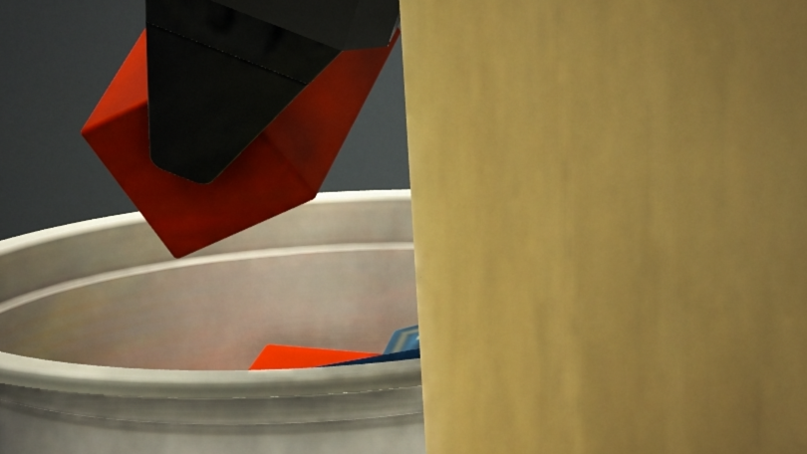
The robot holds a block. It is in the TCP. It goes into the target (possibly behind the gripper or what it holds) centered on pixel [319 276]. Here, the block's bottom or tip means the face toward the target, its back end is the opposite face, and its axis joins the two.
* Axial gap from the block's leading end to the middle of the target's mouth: 23.9 mm
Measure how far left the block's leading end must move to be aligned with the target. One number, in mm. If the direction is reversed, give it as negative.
-3.4
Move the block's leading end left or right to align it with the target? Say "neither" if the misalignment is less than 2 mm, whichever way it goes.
Right
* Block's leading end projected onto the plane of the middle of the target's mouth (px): (300,277)
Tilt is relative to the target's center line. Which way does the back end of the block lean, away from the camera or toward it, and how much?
Toward the camera, 10 degrees.
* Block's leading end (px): (292,144)
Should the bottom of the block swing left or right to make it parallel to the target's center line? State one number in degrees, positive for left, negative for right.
29
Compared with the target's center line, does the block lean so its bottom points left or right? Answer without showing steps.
Right
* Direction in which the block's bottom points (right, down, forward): [0.52, 0.78, 0.36]
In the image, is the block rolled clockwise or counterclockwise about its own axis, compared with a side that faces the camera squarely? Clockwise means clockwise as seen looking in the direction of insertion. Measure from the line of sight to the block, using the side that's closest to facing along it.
Clockwise
